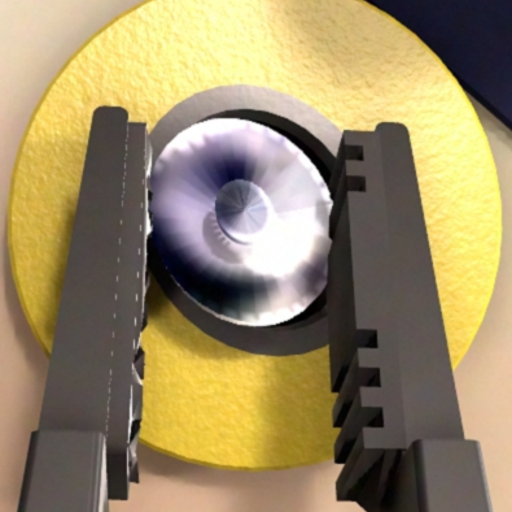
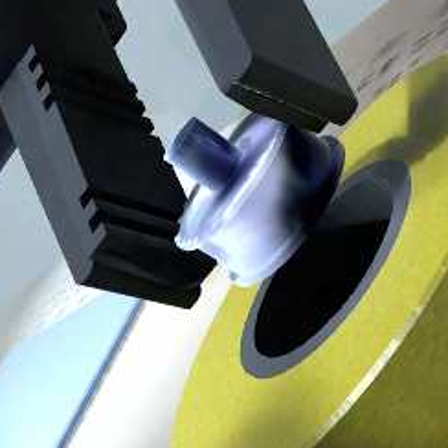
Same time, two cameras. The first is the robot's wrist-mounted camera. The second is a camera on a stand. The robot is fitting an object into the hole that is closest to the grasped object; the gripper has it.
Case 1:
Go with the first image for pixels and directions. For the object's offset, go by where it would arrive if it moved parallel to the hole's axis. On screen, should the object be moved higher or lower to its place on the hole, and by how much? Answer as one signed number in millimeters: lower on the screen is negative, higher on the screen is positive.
+2 mm
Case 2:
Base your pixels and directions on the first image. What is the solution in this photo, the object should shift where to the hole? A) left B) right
B
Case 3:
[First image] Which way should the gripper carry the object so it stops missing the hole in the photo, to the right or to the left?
It should carry it to the right.
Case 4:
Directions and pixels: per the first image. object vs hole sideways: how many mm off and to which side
3 mm, left
